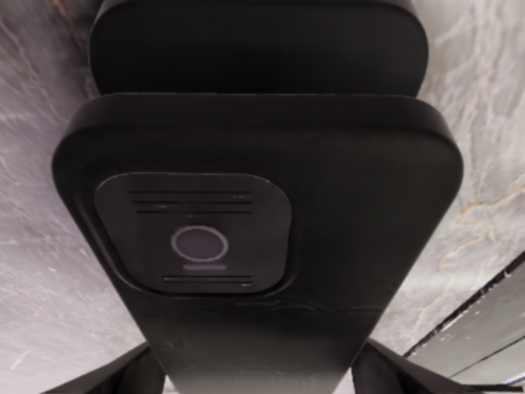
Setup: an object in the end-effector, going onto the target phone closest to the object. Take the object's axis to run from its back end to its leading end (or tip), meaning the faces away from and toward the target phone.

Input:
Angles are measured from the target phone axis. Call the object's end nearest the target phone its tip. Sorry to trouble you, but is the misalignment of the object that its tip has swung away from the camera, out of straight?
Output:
Yes
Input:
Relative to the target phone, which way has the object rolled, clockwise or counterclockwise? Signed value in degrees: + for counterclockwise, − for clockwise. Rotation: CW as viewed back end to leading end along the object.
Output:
0
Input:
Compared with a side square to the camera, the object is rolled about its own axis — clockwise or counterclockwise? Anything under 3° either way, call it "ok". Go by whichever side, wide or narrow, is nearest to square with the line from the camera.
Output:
ok
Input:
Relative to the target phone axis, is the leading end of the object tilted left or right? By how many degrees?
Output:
0°
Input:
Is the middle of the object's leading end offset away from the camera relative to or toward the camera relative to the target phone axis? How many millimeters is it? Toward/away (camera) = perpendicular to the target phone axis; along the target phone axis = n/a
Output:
Away, 3 mm
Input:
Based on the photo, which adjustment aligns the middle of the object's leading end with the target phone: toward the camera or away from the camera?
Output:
Toward
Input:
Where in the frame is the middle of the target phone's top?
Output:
x=257, y=244
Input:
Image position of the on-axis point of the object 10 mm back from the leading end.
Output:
x=256, y=334
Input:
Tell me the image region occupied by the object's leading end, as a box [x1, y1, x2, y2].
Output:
[37, 88, 478, 379]
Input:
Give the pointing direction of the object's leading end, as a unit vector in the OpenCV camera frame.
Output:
[0.00, -0.84, 0.54]
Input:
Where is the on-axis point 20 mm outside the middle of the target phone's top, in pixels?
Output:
x=256, y=292
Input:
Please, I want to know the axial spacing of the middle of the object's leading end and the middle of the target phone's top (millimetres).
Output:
25 mm
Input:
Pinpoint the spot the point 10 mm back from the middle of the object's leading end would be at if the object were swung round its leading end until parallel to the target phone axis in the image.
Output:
x=256, y=335
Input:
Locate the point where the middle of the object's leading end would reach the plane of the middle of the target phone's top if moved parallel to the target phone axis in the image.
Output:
x=256, y=249
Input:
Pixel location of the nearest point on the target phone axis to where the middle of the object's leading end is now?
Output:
x=256, y=304
